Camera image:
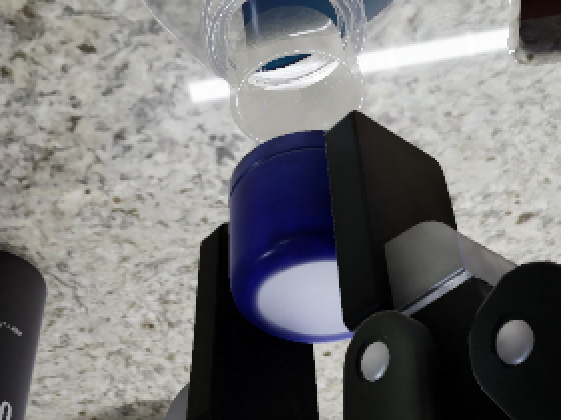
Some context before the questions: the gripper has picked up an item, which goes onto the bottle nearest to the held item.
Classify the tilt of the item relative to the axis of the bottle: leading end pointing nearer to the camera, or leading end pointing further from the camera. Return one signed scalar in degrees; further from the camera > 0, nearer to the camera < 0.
-0.9

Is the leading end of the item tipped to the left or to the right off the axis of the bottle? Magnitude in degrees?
Right, 3.6 degrees

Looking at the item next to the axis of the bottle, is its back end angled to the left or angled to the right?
Left

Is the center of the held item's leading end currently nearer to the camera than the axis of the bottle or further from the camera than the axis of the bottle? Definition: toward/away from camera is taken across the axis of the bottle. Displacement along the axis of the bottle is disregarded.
Further

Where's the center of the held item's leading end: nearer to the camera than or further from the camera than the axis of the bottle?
Further

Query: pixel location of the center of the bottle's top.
(298, 100)

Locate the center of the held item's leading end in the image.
(311, 188)

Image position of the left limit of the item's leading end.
(230, 199)

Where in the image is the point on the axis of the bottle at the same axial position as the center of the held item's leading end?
(304, 131)

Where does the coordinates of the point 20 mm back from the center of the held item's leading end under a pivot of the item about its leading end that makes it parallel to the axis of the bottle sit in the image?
(329, 279)

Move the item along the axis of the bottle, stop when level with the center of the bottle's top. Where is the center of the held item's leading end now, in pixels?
(305, 156)
